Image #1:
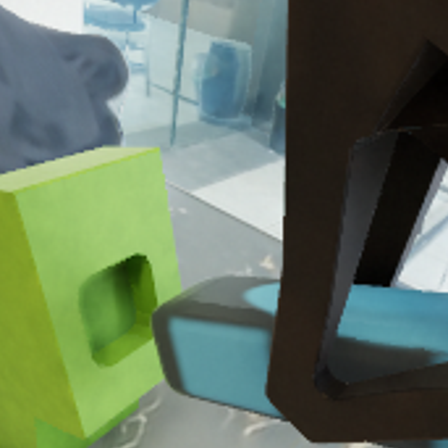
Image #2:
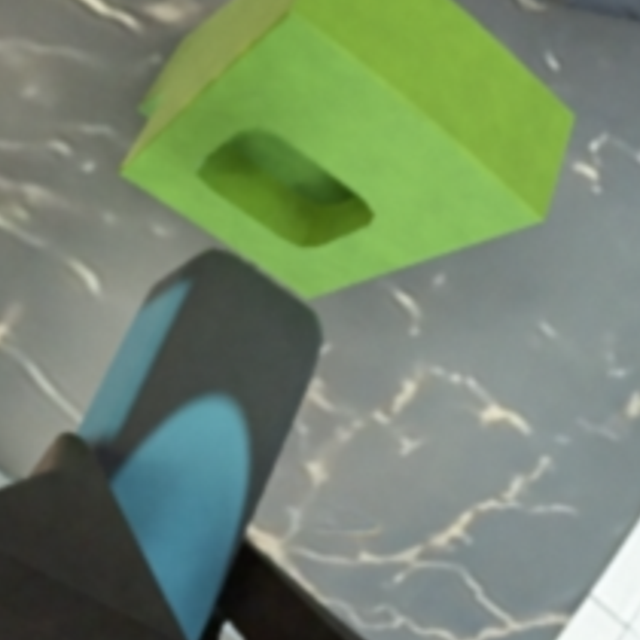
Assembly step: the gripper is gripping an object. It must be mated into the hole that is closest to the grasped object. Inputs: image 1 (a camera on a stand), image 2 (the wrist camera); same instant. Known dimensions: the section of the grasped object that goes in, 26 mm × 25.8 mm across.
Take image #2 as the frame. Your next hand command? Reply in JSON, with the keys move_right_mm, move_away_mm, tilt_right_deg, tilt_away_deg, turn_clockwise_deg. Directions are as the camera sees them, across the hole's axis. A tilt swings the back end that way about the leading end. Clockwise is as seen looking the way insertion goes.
{"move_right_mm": -1.9, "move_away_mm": -5.0, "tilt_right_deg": -1, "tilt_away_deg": 5, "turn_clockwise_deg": 0}

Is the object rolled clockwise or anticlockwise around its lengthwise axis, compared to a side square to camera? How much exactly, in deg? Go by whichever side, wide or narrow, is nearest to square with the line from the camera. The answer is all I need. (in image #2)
clockwise, 20°

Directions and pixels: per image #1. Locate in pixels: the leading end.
(182, 331)

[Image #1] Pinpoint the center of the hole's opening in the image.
(123, 310)

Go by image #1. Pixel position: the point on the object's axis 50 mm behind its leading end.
(364, 361)

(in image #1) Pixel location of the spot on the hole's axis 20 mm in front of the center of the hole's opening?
(178, 324)

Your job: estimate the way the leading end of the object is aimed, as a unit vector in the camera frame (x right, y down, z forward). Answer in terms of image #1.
[-0.78, -0.12, 0.61]

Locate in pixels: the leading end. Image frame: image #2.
(244, 293)

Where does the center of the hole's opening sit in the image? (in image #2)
(282, 192)

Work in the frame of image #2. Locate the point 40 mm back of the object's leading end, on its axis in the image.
(144, 506)

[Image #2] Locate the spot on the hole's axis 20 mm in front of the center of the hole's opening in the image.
(234, 288)

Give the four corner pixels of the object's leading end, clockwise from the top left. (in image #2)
(161, 274), (219, 233), (333, 315), (264, 343)

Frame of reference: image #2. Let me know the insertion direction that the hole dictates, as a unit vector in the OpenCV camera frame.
[0.43, -0.88, 0.20]

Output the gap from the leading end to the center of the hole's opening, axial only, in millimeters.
17.7 mm

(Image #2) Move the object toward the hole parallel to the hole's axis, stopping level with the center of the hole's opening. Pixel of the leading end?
(285, 210)

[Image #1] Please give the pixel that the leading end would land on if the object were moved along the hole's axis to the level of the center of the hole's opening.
(134, 318)

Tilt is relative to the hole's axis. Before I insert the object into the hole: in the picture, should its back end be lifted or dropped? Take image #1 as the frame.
Dropped

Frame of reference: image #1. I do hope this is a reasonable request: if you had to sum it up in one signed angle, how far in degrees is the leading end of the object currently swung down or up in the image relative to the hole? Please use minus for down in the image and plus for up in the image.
-4°
